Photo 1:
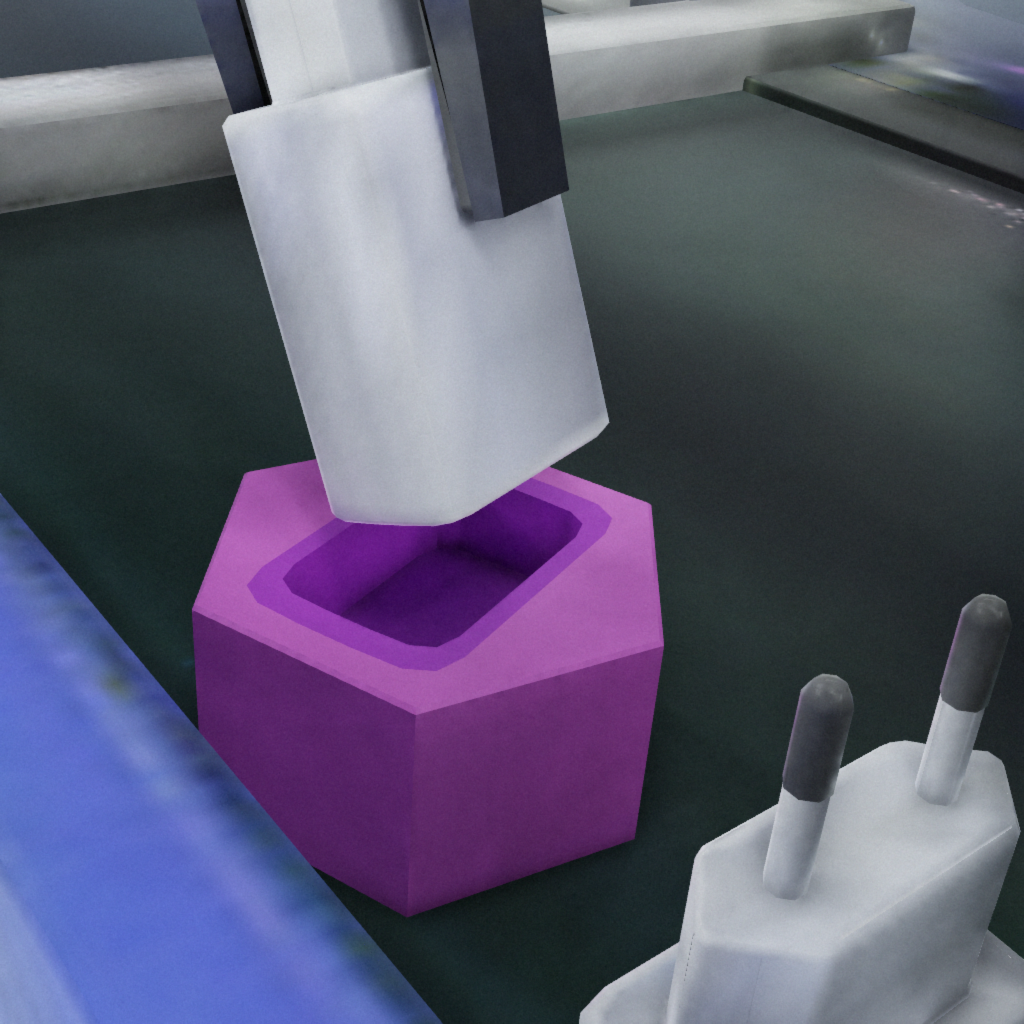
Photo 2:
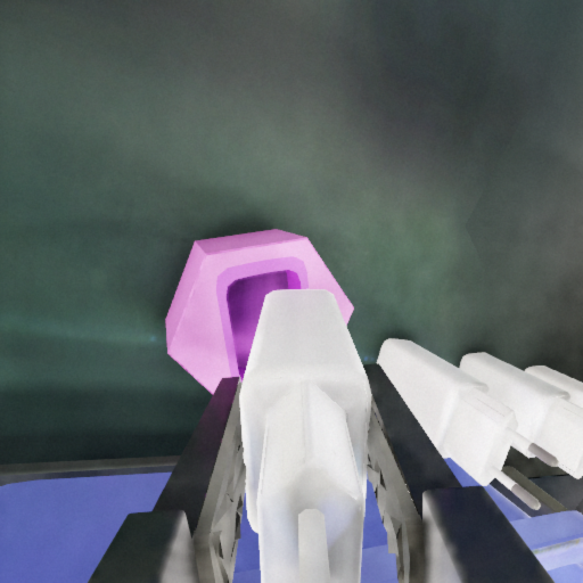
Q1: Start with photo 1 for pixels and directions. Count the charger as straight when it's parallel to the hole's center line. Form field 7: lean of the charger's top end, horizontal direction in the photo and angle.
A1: Left, 17°
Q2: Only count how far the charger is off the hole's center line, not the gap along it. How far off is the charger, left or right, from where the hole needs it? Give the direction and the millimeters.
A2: 4.7 mm right
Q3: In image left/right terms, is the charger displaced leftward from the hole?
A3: No
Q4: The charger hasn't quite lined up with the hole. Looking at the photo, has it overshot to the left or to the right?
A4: It has overshot to the right.
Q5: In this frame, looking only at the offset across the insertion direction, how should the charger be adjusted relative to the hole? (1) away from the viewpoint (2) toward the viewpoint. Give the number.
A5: 1
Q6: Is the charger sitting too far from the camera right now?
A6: No
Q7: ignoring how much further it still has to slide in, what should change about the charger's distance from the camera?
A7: make it farther
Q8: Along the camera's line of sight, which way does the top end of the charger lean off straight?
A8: Away from the camera
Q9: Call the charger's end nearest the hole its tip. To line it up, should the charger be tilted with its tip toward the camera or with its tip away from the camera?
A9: Tilt it 13° with its tip away from the camera.
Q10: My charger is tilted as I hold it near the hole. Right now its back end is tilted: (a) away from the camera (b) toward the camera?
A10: a
